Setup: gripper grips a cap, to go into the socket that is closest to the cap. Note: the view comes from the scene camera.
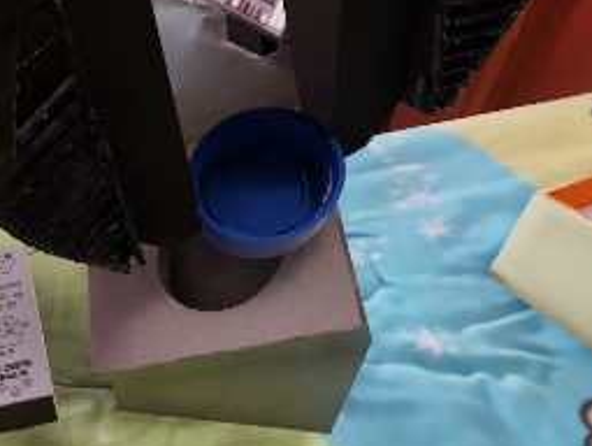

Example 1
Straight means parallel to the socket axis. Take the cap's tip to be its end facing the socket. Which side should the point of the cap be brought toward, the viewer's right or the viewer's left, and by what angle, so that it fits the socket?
The viewer's right, 20°

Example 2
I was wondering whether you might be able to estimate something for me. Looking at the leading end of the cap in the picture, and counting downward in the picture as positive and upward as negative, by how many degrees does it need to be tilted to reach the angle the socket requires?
+7°

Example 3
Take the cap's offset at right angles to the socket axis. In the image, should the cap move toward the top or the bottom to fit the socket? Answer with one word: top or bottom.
bottom

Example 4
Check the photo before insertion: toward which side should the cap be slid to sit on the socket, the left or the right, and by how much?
The left, 13.4 mm
